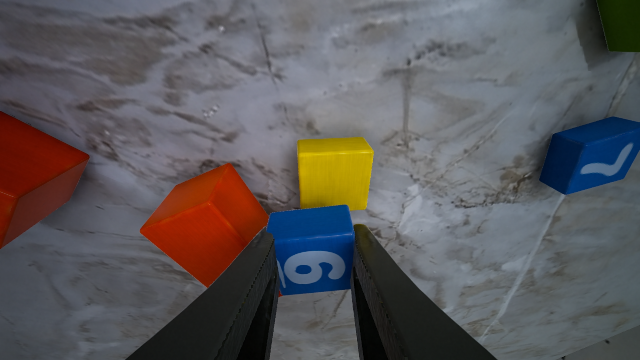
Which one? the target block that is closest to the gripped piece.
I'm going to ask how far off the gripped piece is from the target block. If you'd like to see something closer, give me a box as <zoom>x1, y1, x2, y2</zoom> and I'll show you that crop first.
<zoom>190, 100, 400, 310</zoom>
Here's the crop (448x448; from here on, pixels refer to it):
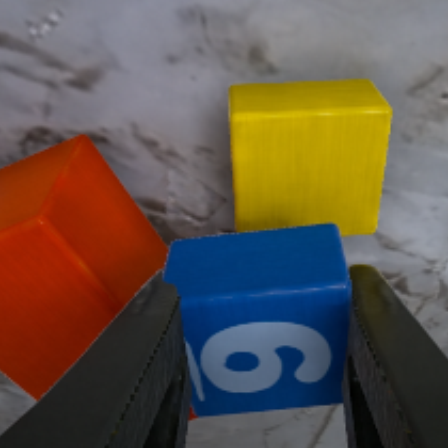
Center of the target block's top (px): (310, 181)
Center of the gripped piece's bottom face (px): (264, 288)
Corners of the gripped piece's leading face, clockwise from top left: (169, 236), (337, 218), (345, 332), (203, 347)
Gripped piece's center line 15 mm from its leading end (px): (264, 360)
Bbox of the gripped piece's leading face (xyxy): [169, 218, 345, 347]
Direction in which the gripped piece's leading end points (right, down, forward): [-0.03, -0.52, 0.85]
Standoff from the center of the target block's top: 0.0119 m
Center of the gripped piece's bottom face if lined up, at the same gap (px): (322, 221)
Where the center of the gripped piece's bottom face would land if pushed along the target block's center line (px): (259, 245)
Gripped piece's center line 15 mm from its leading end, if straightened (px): (272, 360)
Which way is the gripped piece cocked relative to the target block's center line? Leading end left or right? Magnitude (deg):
Right, 4°
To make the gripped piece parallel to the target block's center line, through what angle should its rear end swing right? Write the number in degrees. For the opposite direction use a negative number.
4
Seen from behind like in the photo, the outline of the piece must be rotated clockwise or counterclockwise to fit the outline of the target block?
clockwise
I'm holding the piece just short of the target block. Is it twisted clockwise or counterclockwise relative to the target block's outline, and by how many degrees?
Counterclockwise, 7 degrees.
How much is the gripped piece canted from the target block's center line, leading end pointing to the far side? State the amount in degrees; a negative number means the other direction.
1
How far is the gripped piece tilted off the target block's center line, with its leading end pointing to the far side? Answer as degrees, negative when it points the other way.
1
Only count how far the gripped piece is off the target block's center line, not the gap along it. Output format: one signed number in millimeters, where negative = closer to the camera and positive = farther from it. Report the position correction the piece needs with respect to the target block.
-12.6
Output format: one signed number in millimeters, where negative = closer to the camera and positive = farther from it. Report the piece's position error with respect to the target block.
12.6
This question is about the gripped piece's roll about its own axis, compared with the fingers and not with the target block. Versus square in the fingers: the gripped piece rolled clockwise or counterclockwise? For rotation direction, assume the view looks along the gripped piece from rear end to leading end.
Counterclockwise
